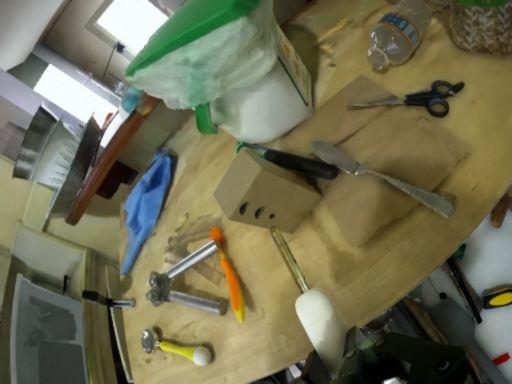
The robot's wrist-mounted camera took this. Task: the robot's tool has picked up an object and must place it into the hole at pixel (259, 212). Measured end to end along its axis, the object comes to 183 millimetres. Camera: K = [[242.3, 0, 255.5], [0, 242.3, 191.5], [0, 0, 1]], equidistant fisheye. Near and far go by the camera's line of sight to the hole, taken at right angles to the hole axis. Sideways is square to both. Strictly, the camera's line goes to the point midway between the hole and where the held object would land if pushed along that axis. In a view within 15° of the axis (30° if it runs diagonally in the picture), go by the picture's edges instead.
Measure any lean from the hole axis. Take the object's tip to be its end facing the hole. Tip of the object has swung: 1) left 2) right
2
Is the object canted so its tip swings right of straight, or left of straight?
Right
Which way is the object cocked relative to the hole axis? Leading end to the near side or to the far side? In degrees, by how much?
5° to the near side
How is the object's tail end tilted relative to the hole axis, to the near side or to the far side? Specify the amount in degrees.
5° to the far side
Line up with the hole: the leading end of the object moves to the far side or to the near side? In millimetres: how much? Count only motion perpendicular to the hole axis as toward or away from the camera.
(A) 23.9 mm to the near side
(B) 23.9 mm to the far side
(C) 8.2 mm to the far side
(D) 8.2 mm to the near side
C
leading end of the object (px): (270, 225)
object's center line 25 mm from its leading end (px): (282, 247)
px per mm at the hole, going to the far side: 0.7
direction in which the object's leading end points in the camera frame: [-0.38, -0.67, 0.63]
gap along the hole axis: 27.3 mm
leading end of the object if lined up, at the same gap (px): (272, 229)
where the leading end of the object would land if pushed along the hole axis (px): (256, 207)
